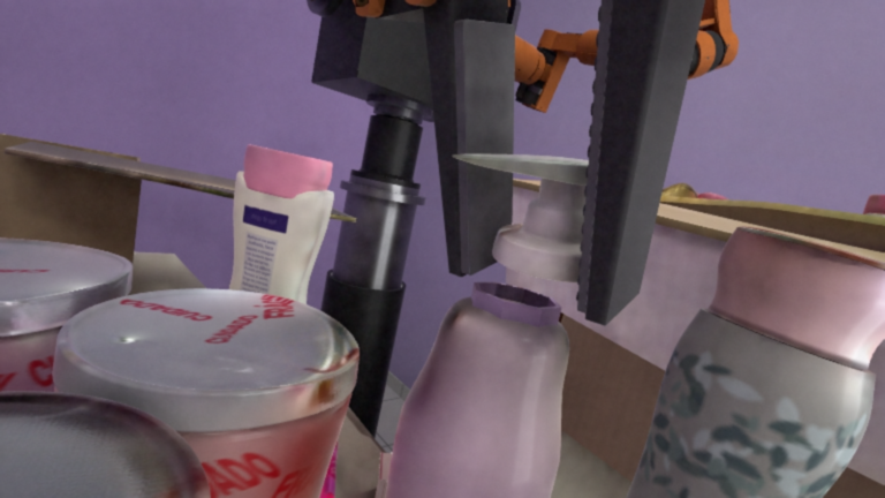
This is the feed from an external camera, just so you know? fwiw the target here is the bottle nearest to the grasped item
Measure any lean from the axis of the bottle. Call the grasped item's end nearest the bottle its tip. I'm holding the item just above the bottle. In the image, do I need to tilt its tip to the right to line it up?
No

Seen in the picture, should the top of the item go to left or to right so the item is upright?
right

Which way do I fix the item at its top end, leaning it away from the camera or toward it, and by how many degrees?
Away from the camera, 10°

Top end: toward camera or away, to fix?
away

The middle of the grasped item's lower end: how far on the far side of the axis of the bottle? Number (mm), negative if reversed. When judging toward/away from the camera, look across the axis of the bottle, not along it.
-5.0

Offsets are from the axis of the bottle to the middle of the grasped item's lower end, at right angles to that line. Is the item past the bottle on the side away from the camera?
No
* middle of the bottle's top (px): (516, 293)
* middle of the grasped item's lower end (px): (548, 263)
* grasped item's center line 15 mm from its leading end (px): (557, 209)
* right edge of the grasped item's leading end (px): (607, 273)
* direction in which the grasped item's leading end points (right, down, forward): [-0.09, 0.95, 0.29]
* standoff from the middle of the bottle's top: 11.6 mm
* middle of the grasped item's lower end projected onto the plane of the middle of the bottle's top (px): (537, 303)
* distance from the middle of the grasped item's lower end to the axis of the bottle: 8.1 mm
